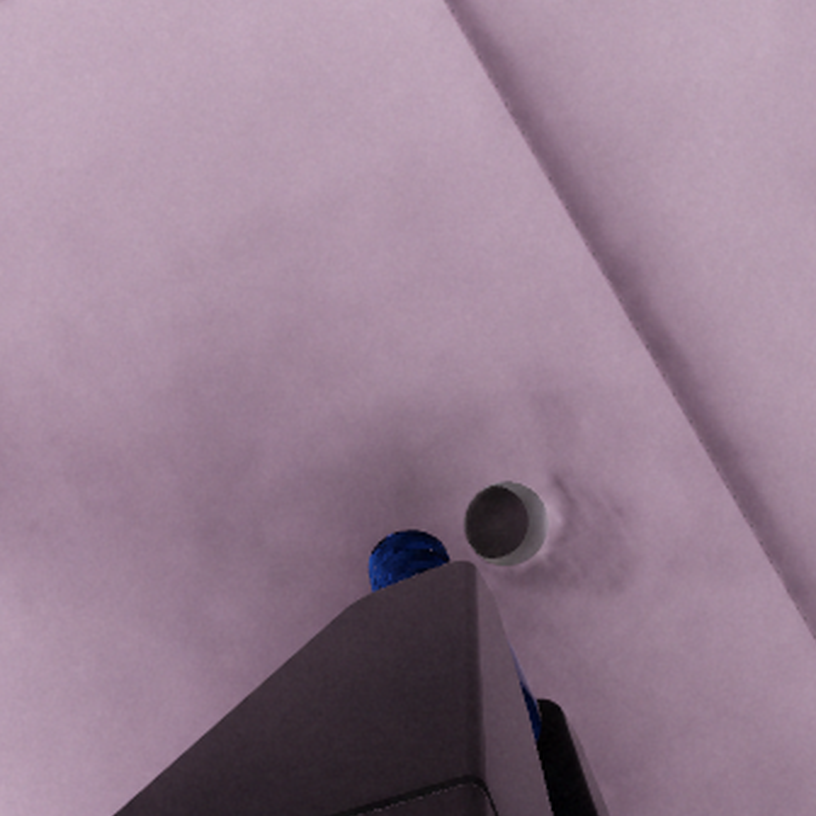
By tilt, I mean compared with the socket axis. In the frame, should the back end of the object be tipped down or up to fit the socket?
up
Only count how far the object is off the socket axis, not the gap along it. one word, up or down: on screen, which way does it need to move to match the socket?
up
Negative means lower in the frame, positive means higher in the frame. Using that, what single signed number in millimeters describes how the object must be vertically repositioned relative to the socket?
+3.8 mm
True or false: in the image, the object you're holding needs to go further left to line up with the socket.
False
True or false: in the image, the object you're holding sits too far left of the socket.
True
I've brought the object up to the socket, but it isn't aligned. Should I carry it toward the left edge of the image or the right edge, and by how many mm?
The right edge, 11.1 mm
